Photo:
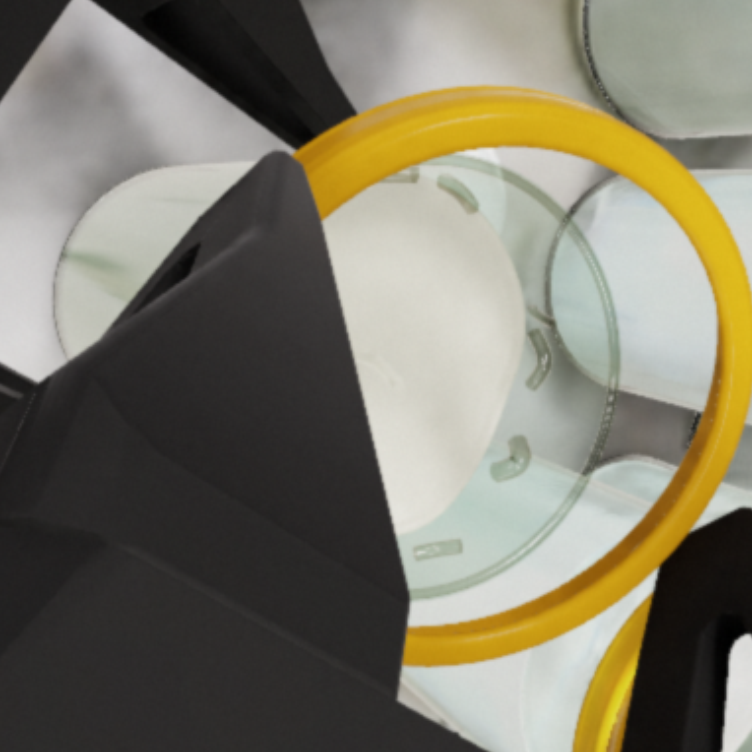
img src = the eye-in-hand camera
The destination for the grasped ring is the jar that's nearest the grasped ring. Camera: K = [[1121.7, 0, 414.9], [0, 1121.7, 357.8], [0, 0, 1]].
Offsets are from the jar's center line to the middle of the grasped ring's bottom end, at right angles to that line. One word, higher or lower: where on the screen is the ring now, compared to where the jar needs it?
higher
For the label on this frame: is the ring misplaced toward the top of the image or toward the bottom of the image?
Top
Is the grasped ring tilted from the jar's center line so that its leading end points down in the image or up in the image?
Up
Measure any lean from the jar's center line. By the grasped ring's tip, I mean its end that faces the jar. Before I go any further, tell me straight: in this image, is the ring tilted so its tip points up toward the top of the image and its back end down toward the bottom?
Yes
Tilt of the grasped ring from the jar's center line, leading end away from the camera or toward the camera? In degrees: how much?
4° away
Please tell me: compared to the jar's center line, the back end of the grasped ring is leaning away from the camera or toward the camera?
Toward
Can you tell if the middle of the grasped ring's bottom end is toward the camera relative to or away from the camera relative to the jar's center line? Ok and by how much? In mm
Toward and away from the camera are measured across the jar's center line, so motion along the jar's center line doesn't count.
10.0 mm toward
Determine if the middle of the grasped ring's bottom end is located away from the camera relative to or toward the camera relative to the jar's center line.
Toward
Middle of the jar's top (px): [437, 382]
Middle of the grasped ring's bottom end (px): [466, 385]
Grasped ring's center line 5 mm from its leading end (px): [479, 400]
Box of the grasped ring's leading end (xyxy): [167, 85, 727, 636]
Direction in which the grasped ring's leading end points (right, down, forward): [-0.29, -0.36, 0.89]
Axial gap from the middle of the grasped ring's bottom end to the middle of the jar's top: 25.6 mm
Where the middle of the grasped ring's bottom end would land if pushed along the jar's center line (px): [383, 358]
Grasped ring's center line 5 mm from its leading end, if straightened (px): [485, 391]
